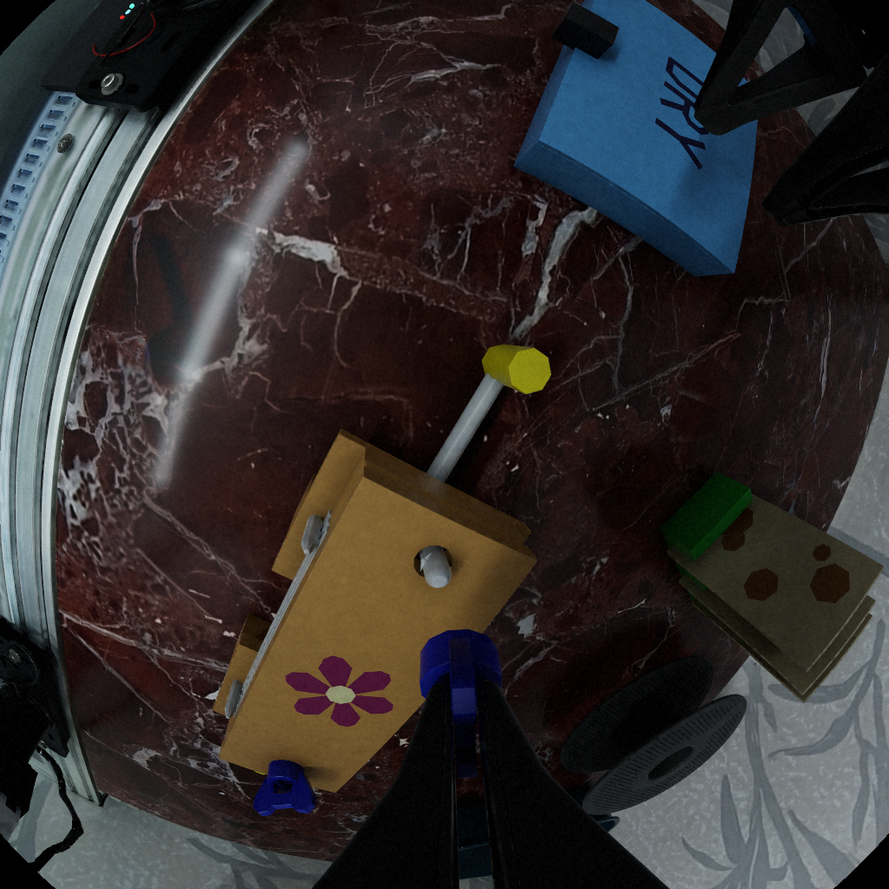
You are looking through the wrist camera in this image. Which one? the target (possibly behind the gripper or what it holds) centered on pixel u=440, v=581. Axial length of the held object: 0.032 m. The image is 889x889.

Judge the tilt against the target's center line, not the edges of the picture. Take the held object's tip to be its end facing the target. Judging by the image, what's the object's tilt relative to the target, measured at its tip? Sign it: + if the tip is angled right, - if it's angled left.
8°
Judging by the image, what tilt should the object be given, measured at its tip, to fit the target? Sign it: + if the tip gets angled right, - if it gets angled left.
-8°
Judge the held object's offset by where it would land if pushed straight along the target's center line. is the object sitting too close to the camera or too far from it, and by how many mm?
too far from the camera, 4 mm
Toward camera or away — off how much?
4 mm away from the camera.
